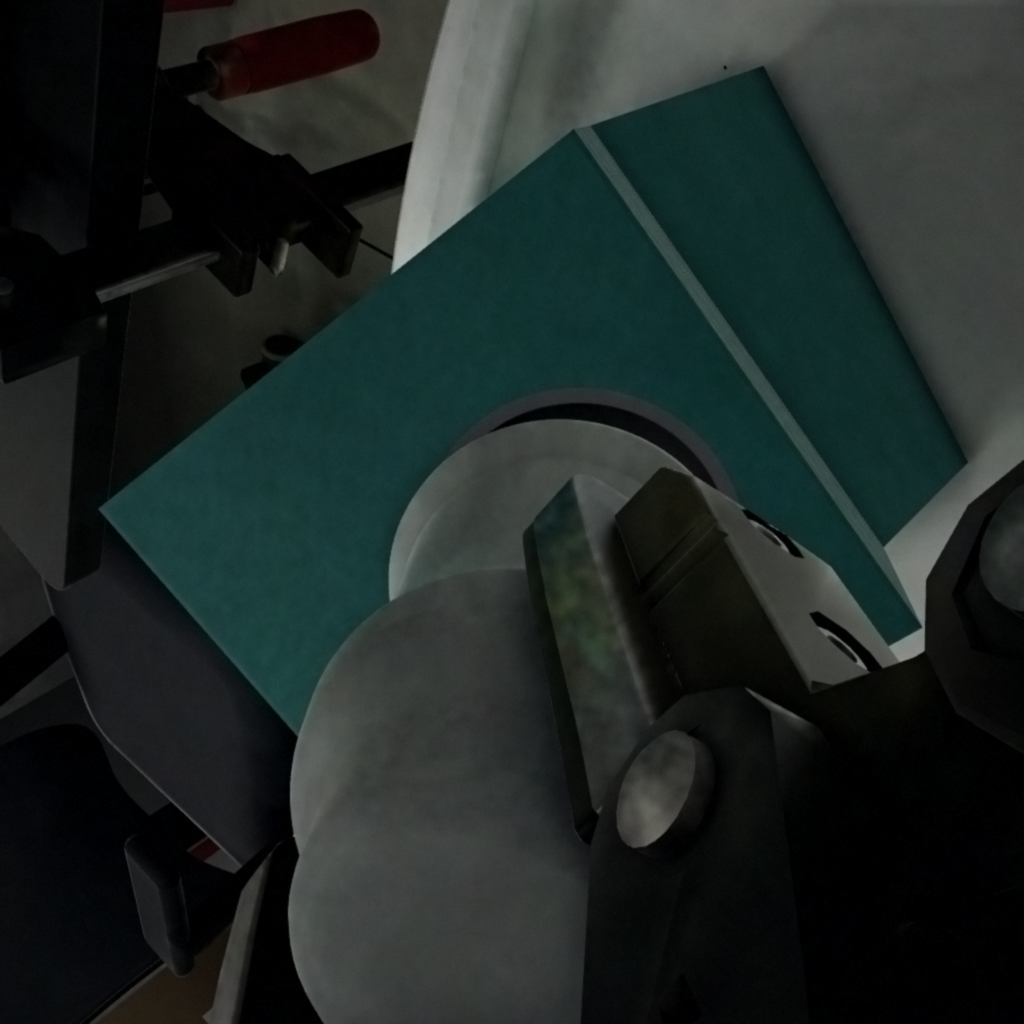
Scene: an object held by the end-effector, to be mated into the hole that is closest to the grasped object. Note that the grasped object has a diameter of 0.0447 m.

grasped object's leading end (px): (563, 588)
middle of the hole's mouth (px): (580, 544)
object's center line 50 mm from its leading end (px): (514, 805)
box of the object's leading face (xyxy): [392, 417, 739, 742]
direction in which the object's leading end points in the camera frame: [0.13, -0.30, 0.95]
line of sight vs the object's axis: 22 deg
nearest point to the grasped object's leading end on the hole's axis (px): (562, 634)
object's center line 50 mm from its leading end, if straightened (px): (508, 829)
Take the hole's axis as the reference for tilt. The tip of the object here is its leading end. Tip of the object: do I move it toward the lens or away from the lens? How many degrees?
Toward the lens, 3°
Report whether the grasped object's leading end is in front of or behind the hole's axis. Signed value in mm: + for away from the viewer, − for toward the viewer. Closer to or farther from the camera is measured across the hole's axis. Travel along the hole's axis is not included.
-6.4
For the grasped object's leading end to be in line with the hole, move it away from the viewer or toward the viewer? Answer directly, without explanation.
away
